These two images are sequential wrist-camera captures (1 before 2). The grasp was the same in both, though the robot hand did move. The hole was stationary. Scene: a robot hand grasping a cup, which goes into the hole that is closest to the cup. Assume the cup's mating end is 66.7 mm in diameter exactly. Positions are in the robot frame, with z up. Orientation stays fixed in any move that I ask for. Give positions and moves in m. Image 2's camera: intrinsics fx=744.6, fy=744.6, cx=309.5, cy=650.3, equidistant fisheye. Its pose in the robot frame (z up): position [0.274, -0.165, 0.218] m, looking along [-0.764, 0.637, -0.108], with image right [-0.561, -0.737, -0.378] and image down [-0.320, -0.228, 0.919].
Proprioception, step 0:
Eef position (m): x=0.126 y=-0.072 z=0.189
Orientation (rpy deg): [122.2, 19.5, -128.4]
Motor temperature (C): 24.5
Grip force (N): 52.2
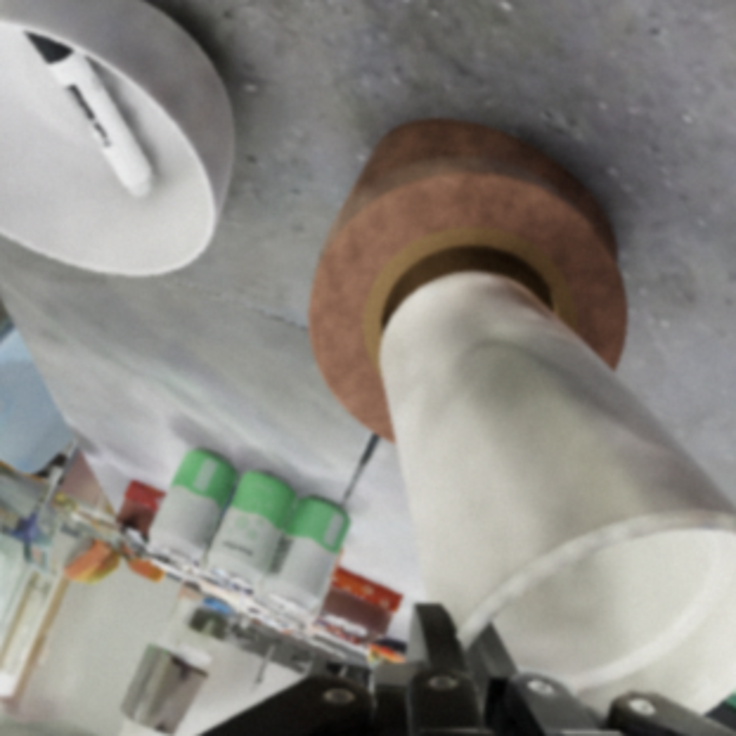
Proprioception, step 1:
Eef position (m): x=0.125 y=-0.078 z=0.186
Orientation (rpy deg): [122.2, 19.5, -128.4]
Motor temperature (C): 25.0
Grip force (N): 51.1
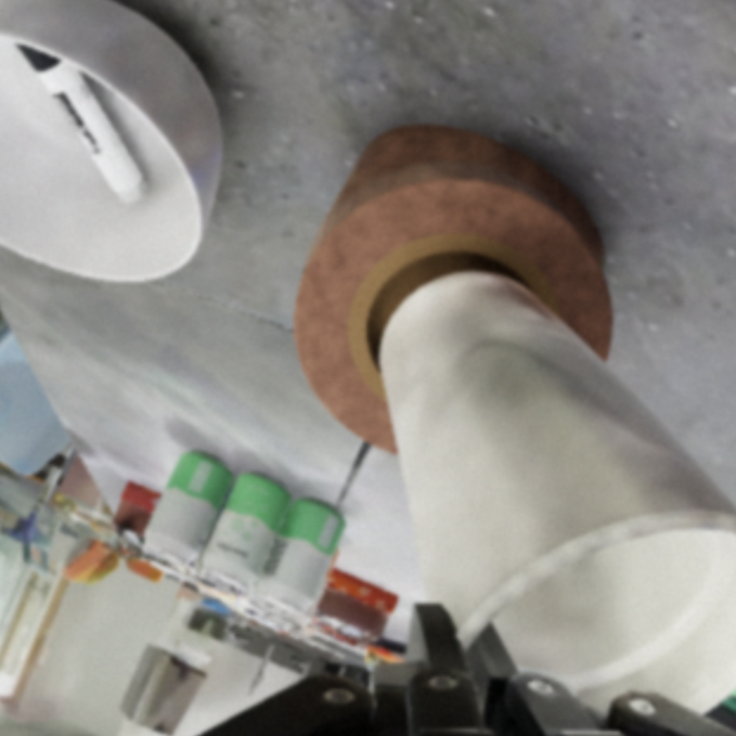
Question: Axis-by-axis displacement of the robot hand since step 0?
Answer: x=-0.001 y=-0.006 z=-0.003

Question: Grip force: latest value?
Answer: 51.1 N

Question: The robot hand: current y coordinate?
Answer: -0.078 m
